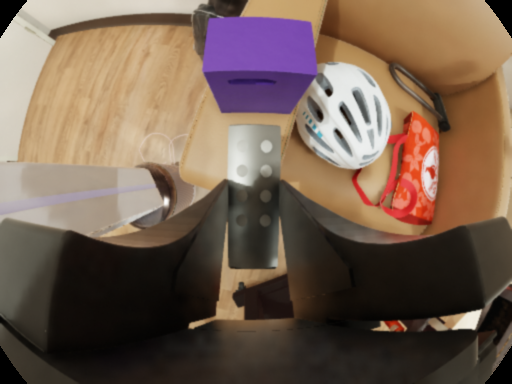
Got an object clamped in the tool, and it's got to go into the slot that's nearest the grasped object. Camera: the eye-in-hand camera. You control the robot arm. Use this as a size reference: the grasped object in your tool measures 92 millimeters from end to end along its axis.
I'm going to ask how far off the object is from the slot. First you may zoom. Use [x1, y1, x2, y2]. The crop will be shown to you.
[120, 50, 400, 330]
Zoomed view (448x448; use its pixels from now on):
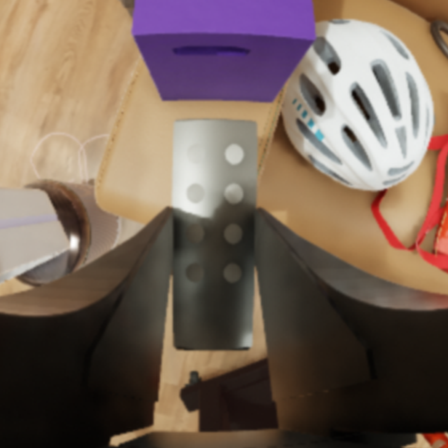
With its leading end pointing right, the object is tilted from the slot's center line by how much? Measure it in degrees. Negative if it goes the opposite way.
0
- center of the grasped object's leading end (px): [215, 120]
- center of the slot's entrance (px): [211, 50]
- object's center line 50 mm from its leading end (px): [213, 248]
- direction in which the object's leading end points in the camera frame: [0.01, -1.00, -0.07]
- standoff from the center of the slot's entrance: 33.1 mm
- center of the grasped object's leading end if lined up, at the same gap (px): [210, 123]
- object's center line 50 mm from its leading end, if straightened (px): [214, 248]
